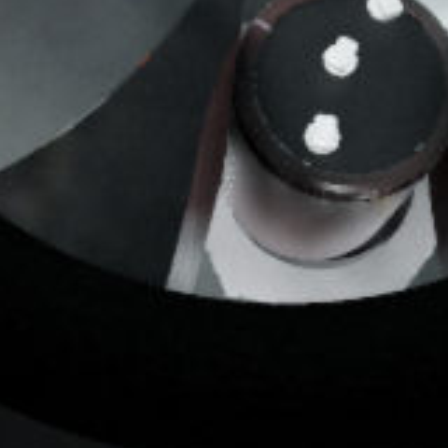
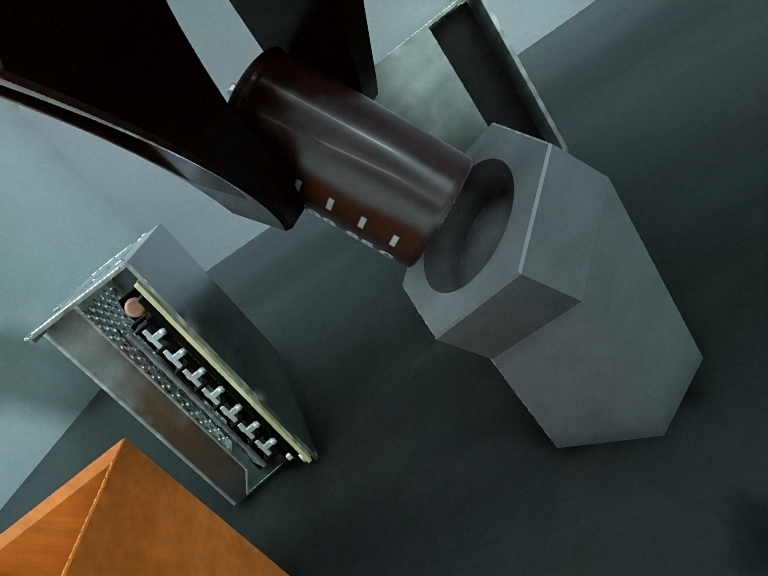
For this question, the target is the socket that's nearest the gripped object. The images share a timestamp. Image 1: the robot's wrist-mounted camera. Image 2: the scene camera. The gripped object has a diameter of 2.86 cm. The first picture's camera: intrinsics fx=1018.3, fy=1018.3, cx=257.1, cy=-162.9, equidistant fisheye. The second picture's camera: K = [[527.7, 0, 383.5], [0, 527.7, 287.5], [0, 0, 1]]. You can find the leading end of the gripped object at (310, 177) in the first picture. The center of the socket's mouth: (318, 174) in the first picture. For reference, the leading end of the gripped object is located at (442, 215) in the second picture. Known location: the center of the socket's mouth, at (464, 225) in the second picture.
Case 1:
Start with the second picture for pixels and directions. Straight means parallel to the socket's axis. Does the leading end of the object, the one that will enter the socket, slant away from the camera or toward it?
toward

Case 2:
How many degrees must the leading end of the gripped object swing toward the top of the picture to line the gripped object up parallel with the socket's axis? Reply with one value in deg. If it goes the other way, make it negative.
5

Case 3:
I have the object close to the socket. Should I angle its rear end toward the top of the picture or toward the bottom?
Bottom
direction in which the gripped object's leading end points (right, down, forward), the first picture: [-0.05, 0.54, 0.84]
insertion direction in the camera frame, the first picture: [0.22, 0.26, 0.94]
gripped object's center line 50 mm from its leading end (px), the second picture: (250, 105)
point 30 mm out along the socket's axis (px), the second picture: (351, 172)
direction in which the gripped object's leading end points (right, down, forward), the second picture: [0.87, 0.49, 0.03]
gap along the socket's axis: 6 mm
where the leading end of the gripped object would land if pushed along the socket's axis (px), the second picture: (464, 226)
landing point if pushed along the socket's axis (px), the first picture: (316, 175)
